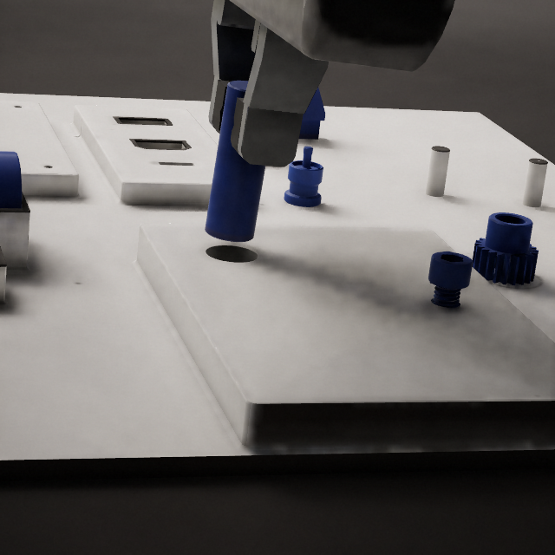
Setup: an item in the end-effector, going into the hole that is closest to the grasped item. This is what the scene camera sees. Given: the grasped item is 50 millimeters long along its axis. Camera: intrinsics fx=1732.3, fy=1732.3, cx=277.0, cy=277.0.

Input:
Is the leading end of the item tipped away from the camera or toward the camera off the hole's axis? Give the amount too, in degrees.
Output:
1° toward
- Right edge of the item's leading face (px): (253, 238)
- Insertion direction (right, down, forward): [-0.11, 0.94, 0.32]
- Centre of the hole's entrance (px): (231, 253)
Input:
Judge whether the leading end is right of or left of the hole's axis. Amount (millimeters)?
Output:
1.5 mm left
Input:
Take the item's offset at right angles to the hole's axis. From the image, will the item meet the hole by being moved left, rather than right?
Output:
No
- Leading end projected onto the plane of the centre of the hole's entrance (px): (227, 247)
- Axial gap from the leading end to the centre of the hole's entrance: 4.5 mm
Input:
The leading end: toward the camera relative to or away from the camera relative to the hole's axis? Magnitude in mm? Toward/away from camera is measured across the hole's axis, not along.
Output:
6.0 mm away
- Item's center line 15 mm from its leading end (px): (236, 190)
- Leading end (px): (229, 234)
